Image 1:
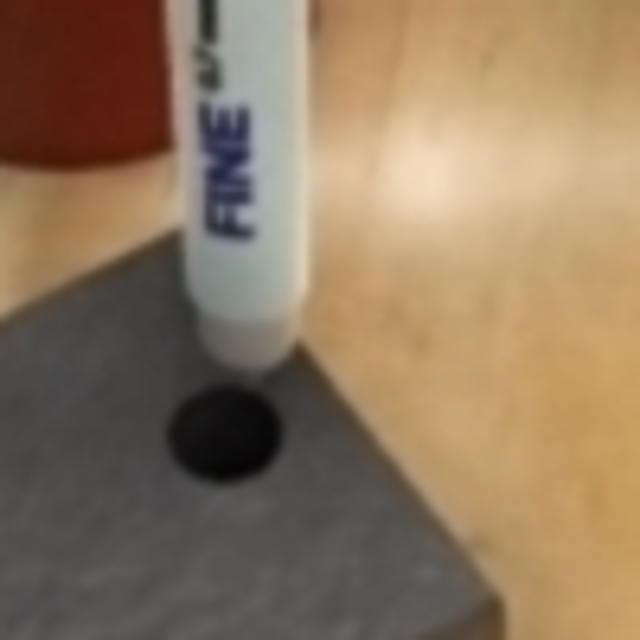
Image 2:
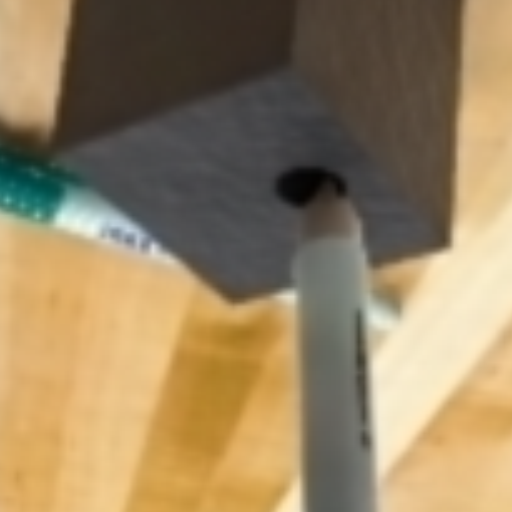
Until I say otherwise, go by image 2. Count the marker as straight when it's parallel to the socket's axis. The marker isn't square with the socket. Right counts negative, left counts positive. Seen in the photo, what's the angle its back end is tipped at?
-5°

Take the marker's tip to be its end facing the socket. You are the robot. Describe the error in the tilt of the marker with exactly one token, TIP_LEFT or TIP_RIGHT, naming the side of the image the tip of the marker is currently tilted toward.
TIP_LEFT

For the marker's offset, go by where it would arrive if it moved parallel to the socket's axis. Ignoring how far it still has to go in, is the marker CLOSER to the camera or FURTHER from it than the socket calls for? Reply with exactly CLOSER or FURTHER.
CLOSER

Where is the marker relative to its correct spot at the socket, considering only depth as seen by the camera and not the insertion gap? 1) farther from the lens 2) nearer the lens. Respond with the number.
2

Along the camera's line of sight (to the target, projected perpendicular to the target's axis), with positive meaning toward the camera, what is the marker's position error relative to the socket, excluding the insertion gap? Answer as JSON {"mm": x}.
{"mm": 4.5}

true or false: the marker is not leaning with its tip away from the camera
false

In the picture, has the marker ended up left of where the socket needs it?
No
